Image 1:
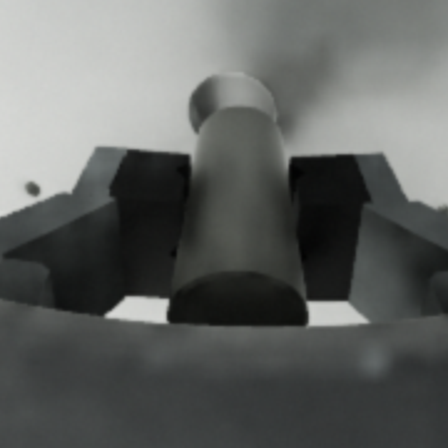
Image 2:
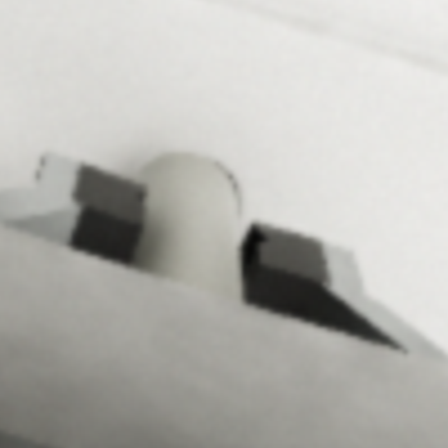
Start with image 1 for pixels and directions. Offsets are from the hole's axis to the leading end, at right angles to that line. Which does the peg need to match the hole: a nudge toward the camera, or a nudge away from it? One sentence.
It needs a nudge toward the camera.
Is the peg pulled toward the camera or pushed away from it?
pushed
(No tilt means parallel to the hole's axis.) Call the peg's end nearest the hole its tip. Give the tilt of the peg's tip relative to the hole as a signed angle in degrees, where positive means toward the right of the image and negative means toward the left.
-5°
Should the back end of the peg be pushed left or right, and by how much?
Left, 5°
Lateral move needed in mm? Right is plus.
-2.7 mm
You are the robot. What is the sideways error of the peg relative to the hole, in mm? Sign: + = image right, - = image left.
+2.7 mm
